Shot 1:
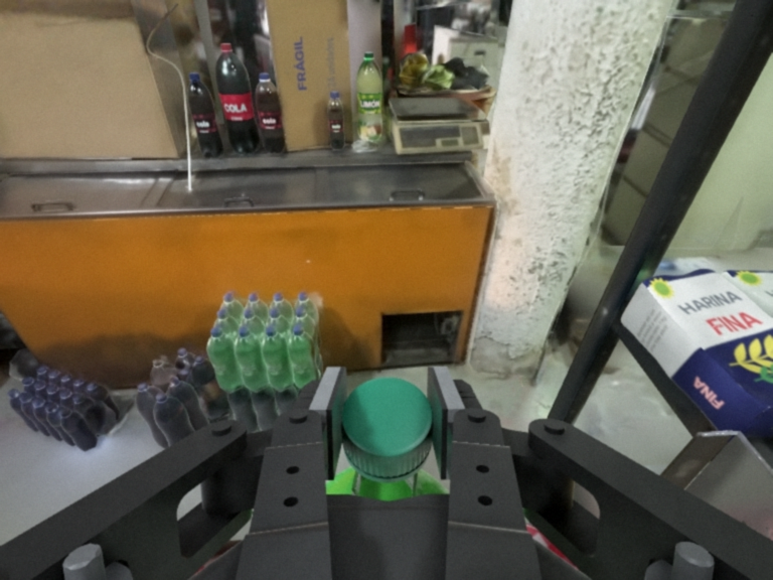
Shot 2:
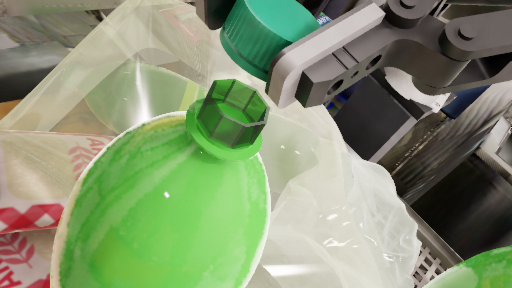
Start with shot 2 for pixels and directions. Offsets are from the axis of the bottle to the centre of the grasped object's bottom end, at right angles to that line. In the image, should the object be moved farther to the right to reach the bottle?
Yes
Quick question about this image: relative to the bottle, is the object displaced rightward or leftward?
It's displaced leftward.
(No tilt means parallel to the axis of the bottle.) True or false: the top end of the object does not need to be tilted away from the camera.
True
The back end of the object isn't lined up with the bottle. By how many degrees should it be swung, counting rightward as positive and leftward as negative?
-2°
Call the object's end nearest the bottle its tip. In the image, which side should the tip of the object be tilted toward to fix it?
Right
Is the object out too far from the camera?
No
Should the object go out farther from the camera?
Yes
